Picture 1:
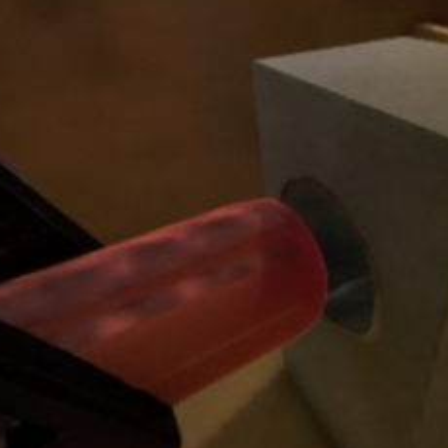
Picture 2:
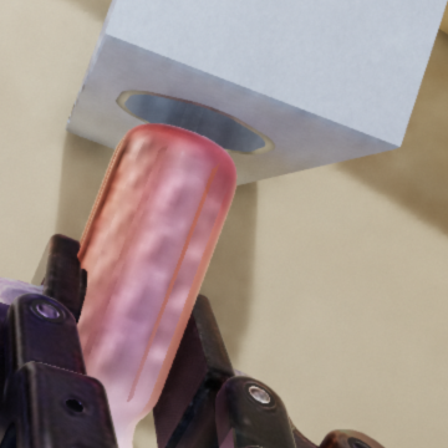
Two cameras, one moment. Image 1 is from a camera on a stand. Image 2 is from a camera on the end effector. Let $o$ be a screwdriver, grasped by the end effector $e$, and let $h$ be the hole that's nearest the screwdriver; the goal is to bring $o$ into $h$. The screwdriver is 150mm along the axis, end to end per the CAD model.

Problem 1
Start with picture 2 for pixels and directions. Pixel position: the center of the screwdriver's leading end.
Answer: (187, 134)

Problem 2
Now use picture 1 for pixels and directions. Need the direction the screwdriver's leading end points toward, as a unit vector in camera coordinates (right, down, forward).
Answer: [0.84, -0.31, 0.43]

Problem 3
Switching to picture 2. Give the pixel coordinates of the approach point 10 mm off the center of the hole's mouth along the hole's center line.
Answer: (179, 164)

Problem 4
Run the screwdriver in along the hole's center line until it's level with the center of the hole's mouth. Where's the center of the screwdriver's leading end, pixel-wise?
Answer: (192, 120)

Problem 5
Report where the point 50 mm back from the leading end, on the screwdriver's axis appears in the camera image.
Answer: (110, 341)

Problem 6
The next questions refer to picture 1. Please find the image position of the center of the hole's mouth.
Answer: (323, 260)

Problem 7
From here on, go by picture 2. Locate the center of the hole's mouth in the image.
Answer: (193, 124)

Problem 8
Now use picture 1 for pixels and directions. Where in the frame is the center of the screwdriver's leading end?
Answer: (306, 250)

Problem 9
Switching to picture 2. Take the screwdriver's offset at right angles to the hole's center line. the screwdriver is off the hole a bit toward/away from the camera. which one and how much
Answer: toward, 4 mm

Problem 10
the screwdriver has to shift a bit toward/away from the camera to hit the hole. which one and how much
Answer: away, 4 mm

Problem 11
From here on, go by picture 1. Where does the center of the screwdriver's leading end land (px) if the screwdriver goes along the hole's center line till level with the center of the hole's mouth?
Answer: (320, 244)

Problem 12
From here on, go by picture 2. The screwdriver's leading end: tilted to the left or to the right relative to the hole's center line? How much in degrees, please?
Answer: right, 1 deg

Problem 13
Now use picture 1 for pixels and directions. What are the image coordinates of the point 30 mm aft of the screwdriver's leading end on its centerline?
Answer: (160, 315)

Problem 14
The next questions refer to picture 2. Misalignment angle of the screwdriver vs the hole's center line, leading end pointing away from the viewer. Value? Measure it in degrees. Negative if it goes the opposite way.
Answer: -1

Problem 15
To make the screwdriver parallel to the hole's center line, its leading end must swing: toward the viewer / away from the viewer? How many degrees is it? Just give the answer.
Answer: away, 1 deg
